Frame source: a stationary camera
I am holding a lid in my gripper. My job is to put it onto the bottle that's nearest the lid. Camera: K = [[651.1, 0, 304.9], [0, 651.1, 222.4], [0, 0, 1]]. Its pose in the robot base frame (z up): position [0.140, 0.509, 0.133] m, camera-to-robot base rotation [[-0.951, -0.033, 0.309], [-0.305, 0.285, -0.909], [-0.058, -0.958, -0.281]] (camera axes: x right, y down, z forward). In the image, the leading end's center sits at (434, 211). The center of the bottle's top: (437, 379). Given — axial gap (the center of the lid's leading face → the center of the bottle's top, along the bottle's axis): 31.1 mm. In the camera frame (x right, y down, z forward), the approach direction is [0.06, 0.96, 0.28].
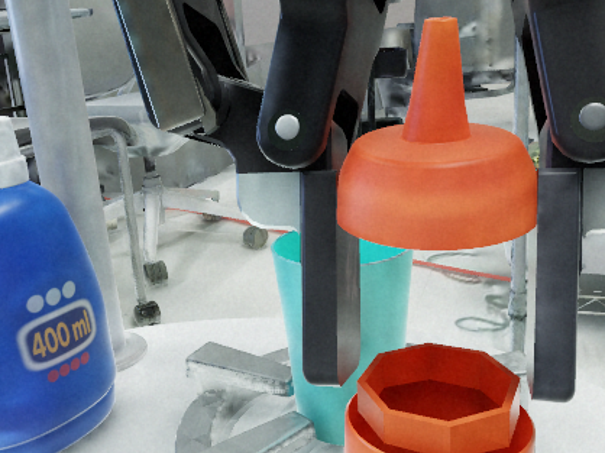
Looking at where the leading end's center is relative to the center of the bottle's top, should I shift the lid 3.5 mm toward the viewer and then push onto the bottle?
Not yet. Swing the lid's tail end 6° away from the viewer, pivoting on its leading end. Then make that move, and guide it straight on.
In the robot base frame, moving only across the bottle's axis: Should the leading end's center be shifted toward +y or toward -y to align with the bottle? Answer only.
+y
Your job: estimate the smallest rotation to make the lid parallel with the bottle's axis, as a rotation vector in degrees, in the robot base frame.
[6, 0, 0]
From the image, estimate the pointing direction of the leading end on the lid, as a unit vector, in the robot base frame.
[0.00, -0.11, -0.99]
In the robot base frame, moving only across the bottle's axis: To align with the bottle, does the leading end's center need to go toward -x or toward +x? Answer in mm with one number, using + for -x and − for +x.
0.9
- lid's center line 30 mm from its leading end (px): (432, 34)
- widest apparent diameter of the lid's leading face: 208 px
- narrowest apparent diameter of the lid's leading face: 76 px
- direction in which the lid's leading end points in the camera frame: [0.09, 0.92, 0.38]
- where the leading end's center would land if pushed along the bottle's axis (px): (435, 369)
